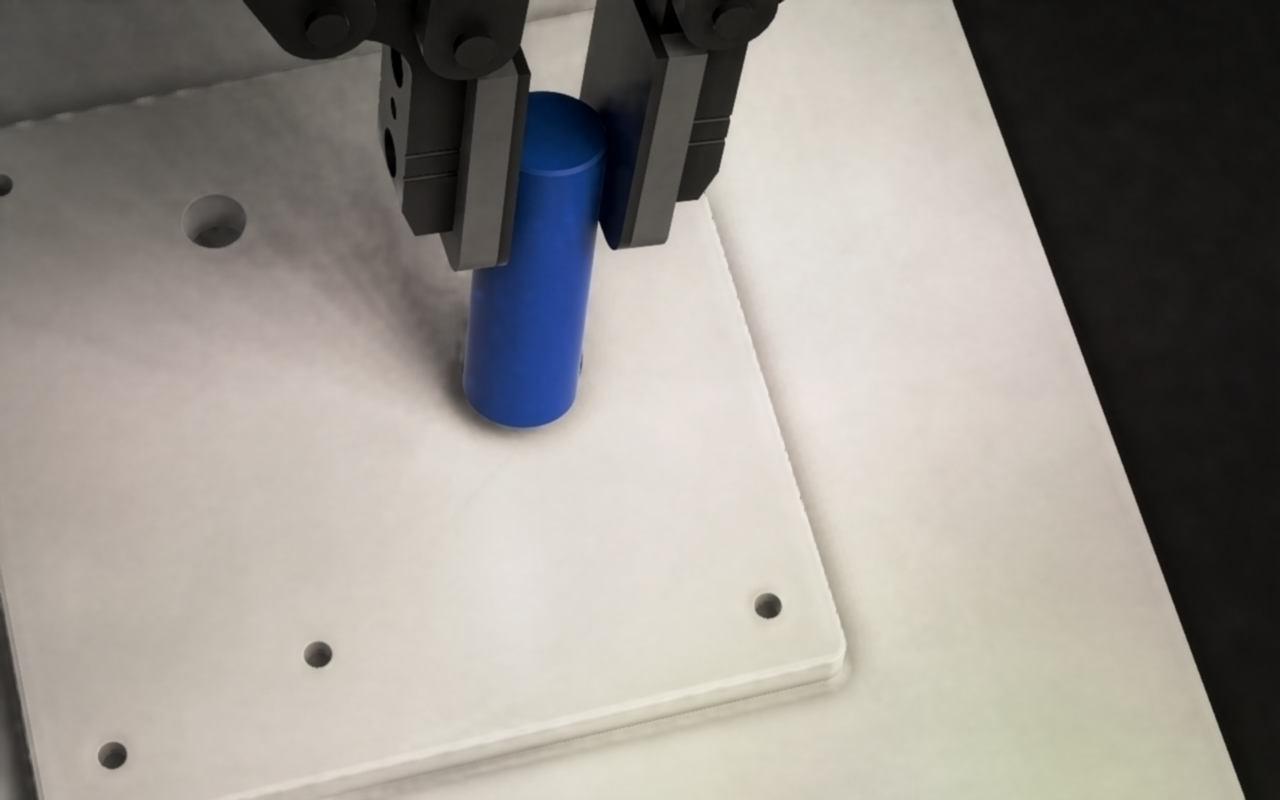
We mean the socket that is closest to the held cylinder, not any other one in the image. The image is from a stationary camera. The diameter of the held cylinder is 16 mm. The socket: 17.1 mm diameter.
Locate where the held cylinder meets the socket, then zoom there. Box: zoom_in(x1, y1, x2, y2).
zoom_in(270, 10, 800, 540)
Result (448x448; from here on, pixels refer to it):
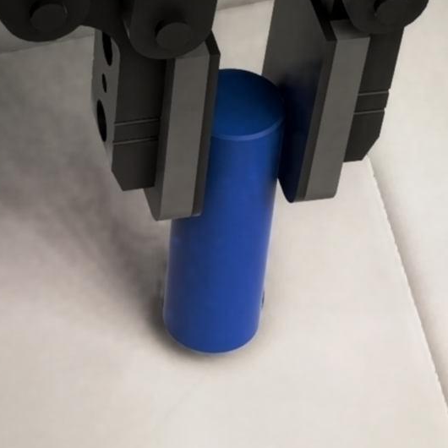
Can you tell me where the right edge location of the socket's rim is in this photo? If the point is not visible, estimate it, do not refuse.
[263, 293]
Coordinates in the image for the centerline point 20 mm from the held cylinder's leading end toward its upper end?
[220, 234]
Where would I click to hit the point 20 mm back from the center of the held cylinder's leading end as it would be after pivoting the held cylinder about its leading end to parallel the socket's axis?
[211, 261]
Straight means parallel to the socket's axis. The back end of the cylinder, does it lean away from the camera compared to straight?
Yes
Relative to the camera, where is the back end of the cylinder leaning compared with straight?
Away from the camera
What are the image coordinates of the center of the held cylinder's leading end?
[211, 318]
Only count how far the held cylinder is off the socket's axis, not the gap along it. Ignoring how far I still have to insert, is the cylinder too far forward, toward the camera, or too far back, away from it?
It's too far forward.
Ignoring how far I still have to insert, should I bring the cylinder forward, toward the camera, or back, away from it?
I should bring it back.
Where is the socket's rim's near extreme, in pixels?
[211, 339]
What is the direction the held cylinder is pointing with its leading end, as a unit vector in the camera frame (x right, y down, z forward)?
[-0.10, 0.67, 0.73]
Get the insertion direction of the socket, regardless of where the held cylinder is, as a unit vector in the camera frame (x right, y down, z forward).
[-0.04, 0.45, 0.89]
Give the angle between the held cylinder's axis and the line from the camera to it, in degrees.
42.7
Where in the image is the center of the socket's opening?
[212, 293]
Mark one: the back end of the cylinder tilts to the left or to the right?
right
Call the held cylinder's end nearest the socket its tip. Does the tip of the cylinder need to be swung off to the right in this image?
Yes.
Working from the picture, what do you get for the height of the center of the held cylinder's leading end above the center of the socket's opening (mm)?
2
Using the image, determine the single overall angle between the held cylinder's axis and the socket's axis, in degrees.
15.9
